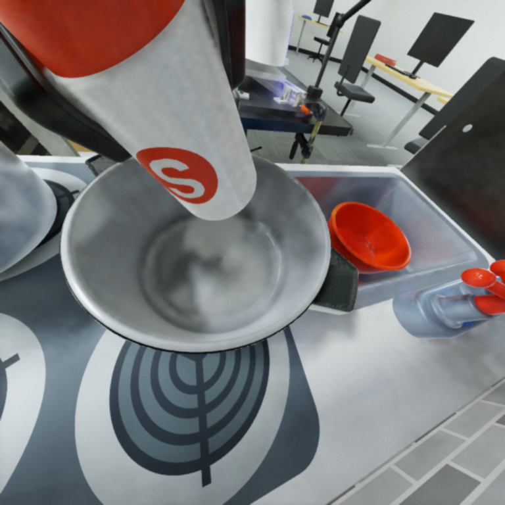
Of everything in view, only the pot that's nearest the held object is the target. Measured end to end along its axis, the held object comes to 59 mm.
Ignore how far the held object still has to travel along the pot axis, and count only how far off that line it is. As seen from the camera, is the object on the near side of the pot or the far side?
far
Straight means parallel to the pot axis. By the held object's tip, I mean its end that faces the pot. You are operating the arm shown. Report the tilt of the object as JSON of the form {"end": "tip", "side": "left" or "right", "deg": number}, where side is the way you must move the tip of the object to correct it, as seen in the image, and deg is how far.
{"end": "tip", "side": "left", "deg": 22}
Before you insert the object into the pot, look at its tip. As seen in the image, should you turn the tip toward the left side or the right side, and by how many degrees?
The left side, 22 degrees
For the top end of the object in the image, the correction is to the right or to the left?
right
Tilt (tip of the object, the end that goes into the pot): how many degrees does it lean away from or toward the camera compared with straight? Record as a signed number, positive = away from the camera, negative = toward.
15°
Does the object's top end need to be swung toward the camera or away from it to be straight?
The top end needs to be swung away from the camera.
